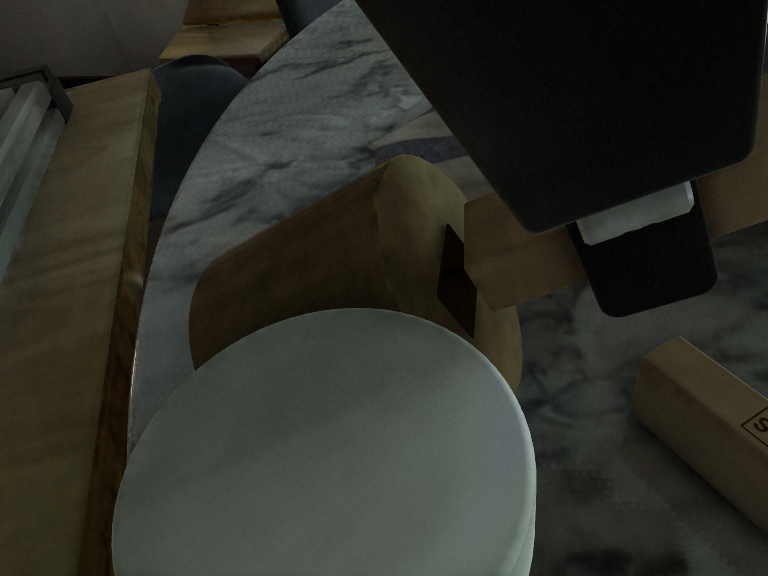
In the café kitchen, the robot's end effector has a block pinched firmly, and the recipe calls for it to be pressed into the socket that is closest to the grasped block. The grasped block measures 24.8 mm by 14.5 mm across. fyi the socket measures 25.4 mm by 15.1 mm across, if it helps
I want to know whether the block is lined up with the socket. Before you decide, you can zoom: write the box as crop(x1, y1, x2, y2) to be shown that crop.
crop(300, 130, 560, 390)
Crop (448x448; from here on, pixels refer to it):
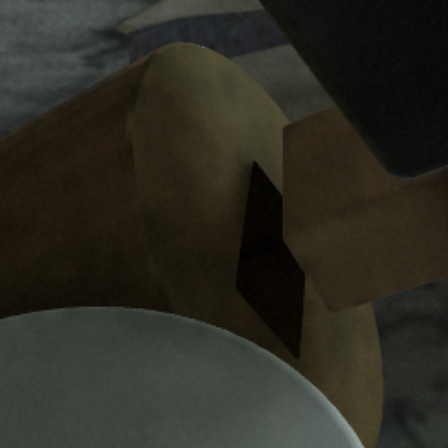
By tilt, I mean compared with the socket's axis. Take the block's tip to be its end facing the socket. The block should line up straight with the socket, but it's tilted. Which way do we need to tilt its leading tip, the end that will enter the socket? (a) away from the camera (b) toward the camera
a
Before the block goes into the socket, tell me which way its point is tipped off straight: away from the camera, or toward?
Toward
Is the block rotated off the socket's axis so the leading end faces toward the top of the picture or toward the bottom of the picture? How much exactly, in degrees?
1.2° up
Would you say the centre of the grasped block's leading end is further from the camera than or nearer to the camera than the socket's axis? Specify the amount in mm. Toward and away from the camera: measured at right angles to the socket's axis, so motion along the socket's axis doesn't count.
2 mm further
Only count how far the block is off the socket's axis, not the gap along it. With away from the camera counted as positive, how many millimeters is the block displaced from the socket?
2 mm
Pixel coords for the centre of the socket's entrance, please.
(275, 256)
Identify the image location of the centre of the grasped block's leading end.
(304, 217)
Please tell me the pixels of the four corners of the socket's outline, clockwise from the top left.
(253, 157), (308, 230), (299, 362), (234, 287)
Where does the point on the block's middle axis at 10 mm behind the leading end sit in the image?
(376, 189)
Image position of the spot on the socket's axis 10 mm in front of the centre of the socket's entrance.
(342, 229)
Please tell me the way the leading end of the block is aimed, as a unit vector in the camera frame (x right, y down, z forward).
[-0.85, 0.33, 0.41]
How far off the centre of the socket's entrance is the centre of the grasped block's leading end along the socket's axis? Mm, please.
5 mm
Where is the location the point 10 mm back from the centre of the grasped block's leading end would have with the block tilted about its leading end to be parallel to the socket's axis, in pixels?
(373, 189)
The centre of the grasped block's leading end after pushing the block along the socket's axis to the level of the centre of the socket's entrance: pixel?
(270, 231)
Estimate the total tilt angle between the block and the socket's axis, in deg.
6.9
